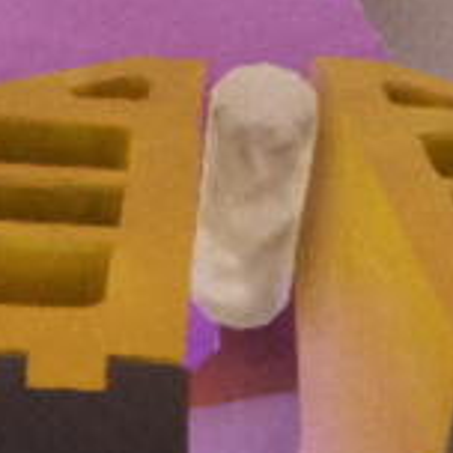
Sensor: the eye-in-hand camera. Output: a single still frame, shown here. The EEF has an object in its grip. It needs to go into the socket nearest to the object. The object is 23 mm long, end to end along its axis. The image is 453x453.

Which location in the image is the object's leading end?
[238, 297]
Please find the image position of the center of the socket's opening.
[143, 325]
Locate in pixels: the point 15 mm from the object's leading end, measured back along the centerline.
[255, 169]
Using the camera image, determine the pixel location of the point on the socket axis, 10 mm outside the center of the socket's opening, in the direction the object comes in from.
[150, 232]
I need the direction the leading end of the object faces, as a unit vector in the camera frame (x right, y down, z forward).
[-0.11, 0.65, 0.75]
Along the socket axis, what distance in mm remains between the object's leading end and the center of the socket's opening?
4.4 mm
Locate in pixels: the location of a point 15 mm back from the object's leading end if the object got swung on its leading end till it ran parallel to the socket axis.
[253, 150]
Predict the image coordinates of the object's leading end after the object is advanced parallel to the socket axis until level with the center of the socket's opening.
[234, 337]
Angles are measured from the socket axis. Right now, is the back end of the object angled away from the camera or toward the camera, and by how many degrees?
Toward the camera, 8 degrees
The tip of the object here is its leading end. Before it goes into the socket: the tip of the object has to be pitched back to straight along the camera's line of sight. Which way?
Toward the lens
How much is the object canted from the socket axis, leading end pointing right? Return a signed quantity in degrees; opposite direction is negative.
-1
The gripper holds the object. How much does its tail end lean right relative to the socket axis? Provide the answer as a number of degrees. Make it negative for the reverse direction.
1
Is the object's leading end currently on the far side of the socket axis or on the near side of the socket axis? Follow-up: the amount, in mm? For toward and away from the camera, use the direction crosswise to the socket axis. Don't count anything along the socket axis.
0.5 mm to the near side
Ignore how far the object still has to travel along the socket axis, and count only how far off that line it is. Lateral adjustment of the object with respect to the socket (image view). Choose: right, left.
Left
